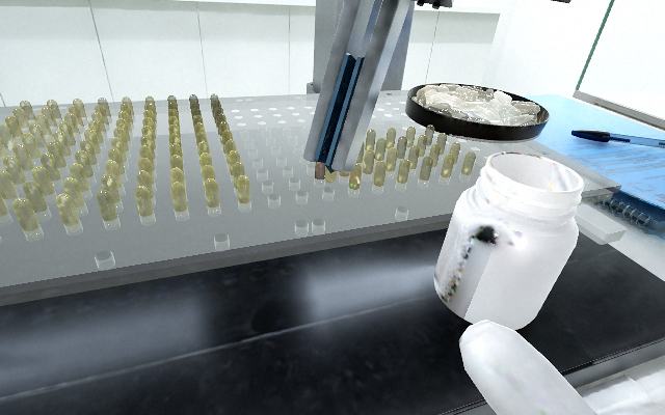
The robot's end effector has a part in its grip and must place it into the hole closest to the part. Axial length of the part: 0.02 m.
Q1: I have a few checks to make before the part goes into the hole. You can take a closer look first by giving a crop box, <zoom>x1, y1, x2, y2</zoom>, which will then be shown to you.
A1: <zoom>260, 130, 370, 240</zoom>
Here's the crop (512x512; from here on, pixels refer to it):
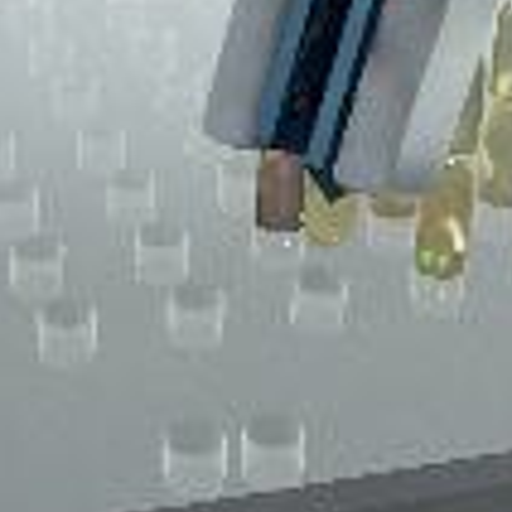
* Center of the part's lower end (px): (322, 246)
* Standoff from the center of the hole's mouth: 6.4 mm
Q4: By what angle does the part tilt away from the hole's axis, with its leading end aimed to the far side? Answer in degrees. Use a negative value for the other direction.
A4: -6
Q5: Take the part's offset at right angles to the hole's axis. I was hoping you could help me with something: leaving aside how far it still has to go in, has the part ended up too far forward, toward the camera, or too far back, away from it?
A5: forward
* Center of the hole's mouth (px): (320, 280)
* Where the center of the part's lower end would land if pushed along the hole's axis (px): (318, 293)
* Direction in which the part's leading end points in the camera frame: [-0.19, 0.88, 0.44]
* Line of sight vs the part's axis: 67 degrees
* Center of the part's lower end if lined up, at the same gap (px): (323, 233)
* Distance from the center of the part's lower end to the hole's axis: 3.1 mm
